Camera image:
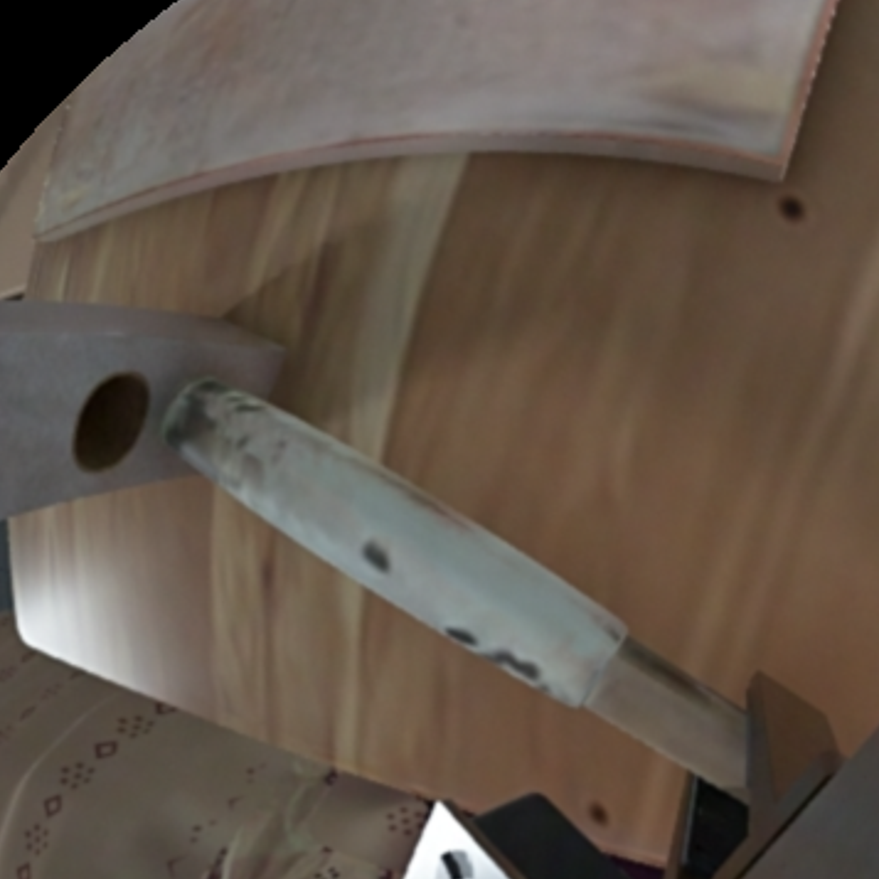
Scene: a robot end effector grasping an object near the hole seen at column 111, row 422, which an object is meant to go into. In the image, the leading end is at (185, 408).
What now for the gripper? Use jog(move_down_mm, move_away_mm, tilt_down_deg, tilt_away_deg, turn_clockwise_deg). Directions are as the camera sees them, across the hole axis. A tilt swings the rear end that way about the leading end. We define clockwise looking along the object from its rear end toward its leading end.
jog(13.4, -21.4, -2, 1, 0)

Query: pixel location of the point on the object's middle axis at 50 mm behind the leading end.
(293, 475)

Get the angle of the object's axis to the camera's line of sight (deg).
47°

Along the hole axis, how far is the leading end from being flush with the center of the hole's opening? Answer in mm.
5.0 mm

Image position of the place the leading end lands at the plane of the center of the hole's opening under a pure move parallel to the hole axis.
(176, 403)
